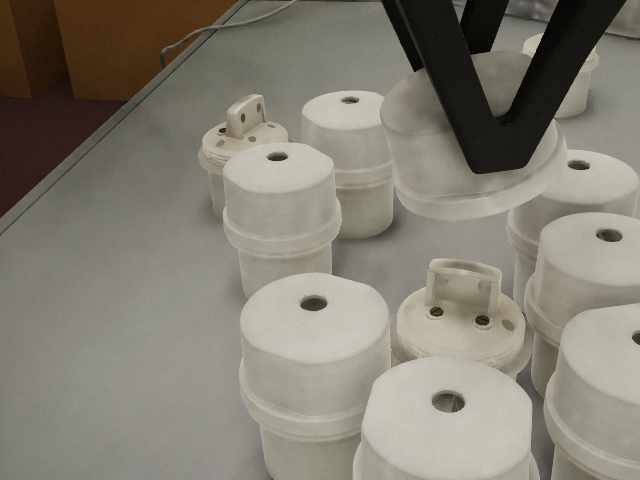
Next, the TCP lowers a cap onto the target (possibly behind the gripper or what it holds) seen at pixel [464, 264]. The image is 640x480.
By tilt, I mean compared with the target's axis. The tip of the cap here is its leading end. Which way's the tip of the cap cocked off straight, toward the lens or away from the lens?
Away
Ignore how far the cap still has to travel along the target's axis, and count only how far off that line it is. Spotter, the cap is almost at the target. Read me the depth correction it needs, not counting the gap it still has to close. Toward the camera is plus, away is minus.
-9 mm
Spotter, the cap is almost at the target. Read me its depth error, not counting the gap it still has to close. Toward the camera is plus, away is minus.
+9 mm
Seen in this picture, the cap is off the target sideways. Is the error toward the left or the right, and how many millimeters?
Toward the right, 3 mm
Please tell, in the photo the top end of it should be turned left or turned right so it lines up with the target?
right
